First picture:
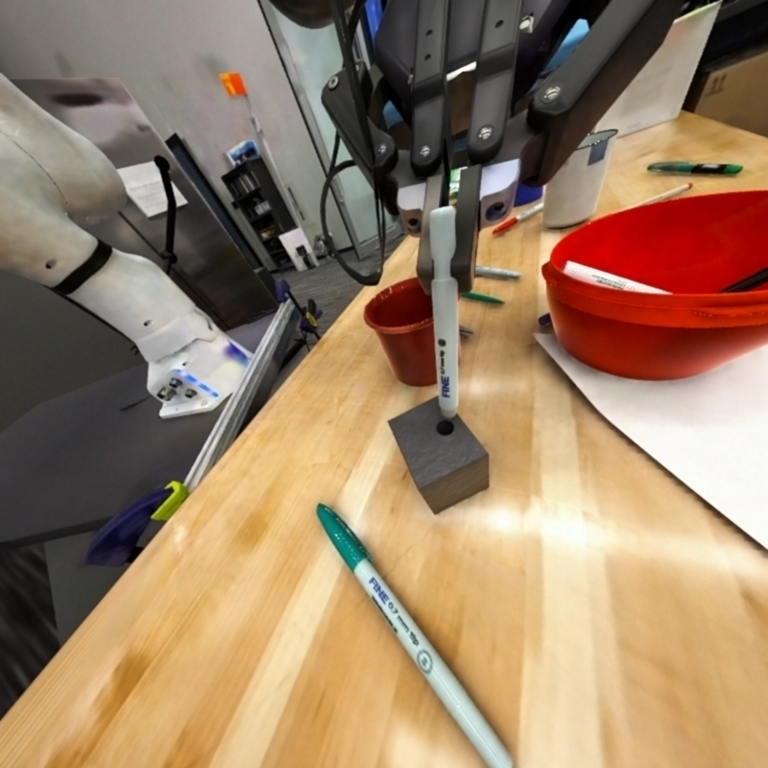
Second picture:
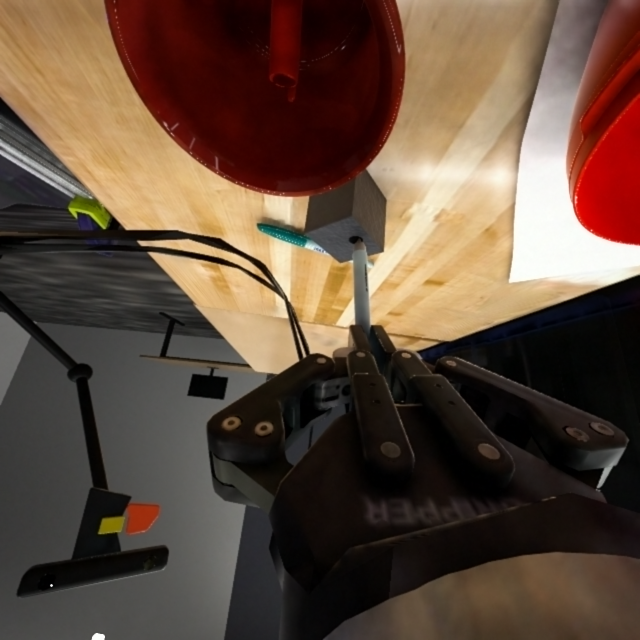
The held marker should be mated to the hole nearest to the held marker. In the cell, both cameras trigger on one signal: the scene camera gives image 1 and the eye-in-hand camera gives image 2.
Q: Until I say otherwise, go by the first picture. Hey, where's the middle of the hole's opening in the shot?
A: (445, 427)

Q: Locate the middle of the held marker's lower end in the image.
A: (449, 420)

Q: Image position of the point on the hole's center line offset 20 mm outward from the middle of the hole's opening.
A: (440, 408)

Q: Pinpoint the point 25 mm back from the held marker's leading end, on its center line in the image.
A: (448, 390)

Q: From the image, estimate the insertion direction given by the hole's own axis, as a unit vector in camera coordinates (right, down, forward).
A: [0.32, 0.66, 0.68]

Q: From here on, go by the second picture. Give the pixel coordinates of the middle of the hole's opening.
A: (355, 240)

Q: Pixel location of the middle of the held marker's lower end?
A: (359, 238)

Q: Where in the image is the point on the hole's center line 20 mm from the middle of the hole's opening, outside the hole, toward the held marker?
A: (353, 263)

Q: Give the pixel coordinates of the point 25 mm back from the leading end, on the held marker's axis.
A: (360, 265)

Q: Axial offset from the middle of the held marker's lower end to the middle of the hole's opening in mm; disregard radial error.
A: 1.4 mm

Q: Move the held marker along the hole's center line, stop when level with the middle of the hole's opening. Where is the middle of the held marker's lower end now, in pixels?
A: (359, 236)

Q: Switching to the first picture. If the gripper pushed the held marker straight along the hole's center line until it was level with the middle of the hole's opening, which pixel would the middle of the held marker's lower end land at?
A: (449, 421)

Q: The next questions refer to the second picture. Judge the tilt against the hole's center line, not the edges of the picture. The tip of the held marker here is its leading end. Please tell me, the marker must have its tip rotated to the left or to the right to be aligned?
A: To the right.

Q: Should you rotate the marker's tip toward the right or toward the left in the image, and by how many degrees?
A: Toward the right, 5.4°

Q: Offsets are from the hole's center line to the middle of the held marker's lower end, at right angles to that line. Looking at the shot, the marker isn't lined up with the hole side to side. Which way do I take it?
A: Left

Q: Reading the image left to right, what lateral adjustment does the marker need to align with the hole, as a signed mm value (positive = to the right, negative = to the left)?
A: -2.4 mm

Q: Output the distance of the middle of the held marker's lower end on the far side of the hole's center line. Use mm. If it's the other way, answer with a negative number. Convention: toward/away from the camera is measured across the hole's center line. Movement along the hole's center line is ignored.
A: -4.5

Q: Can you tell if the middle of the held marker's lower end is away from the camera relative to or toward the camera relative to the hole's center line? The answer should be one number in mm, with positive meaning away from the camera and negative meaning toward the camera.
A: -4.5

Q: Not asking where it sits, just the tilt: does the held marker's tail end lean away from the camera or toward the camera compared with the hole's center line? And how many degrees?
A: 7.6° toward

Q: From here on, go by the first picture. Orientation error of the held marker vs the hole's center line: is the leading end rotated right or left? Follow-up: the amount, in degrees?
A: 7.0° left

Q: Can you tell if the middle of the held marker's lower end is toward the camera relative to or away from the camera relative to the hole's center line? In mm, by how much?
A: 3.8 mm away

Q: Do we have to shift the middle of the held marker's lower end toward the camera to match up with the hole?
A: Yes
